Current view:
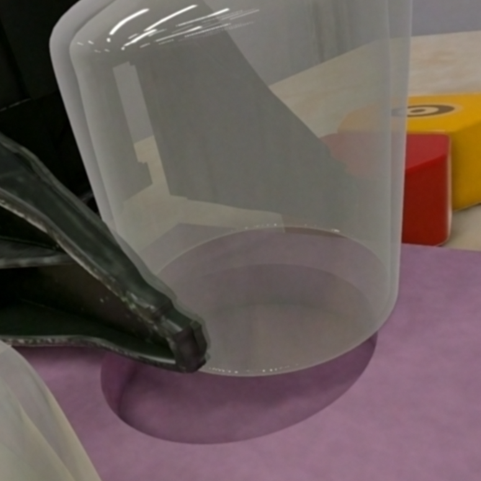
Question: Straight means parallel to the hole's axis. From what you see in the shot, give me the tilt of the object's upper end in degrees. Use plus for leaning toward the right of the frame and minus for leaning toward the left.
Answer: 4.4°
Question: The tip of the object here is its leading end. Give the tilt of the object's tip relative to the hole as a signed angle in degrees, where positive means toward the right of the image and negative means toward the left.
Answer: -4.4°
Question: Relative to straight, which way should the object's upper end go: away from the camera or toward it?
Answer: Its upper end should go away from the camera.
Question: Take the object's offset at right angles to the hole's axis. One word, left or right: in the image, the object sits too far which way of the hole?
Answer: right
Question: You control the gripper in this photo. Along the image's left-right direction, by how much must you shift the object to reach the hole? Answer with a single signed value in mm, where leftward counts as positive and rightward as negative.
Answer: +10 mm
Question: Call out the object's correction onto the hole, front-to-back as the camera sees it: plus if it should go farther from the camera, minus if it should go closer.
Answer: -13 mm
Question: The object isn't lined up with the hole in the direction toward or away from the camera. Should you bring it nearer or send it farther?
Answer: Nearer
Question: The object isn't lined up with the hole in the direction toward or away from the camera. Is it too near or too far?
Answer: Too far
